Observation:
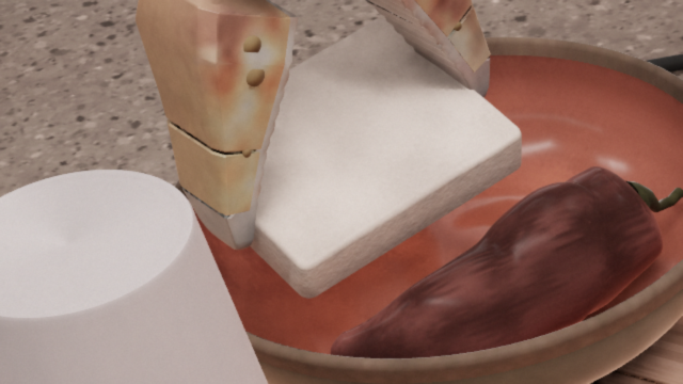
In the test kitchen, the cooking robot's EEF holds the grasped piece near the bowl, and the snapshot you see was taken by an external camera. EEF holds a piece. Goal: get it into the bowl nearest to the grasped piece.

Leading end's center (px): [349, 171]
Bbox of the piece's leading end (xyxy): [174, 49, 524, 304]
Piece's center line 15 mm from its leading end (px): [346, 141]
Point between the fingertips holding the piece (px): [353, 177]
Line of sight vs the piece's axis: 42 degrees
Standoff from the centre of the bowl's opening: 16 mm
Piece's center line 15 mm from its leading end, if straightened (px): [342, 135]
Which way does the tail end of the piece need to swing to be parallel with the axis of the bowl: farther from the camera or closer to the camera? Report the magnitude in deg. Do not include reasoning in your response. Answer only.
Farther, 15 degrees
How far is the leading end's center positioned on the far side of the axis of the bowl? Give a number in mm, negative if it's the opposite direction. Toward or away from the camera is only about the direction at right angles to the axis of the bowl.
-6
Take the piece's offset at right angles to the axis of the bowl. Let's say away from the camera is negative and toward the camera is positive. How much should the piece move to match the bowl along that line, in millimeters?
-6 mm
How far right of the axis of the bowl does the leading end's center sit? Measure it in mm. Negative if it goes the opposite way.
-32
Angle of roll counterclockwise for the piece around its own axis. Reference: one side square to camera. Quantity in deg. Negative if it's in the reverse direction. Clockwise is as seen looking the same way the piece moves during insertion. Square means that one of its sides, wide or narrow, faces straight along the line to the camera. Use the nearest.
35
